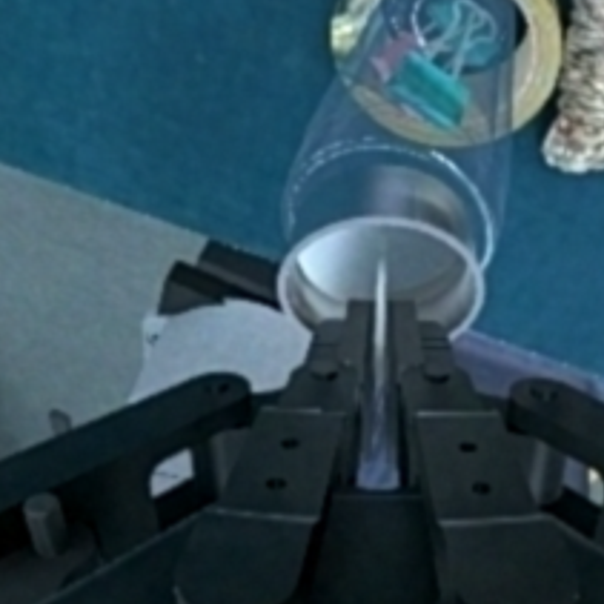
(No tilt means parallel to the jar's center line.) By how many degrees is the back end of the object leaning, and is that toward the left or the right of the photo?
10°, toward the right.
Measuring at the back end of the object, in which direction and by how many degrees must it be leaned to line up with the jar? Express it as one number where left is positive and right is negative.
+10°
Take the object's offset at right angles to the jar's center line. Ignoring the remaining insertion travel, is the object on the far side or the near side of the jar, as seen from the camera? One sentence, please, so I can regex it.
It is on the near side.
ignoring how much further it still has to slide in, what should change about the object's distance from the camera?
make it farther
